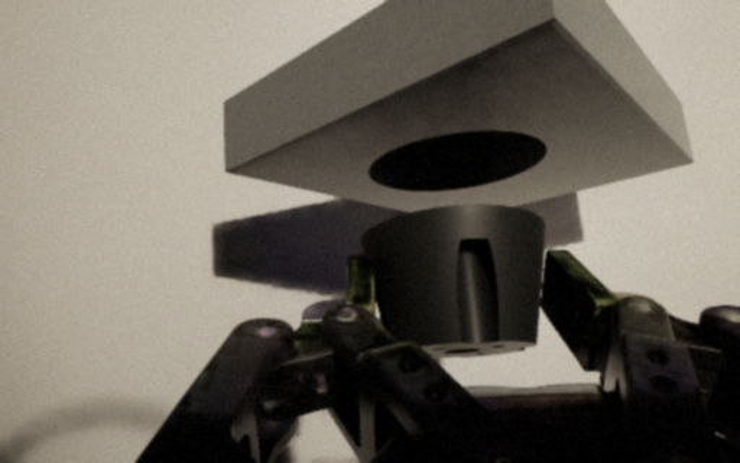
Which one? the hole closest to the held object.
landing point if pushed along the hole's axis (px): (442, 160)
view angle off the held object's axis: 72°
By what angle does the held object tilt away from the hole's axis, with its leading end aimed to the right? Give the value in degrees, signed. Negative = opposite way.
0
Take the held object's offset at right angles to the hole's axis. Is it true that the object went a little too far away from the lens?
No
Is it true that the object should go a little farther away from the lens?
Yes
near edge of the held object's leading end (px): (445, 206)
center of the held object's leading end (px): (450, 239)
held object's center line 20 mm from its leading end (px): (456, 296)
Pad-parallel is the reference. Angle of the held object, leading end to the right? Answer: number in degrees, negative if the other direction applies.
-1
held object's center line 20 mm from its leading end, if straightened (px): (457, 297)
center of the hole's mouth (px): (455, 165)
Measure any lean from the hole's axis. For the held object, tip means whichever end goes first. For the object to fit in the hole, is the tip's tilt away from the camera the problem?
Yes
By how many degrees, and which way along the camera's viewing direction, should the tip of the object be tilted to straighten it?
8° toward the camera
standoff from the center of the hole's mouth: 28.7 mm
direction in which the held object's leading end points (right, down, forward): [-0.05, -0.94, 0.33]
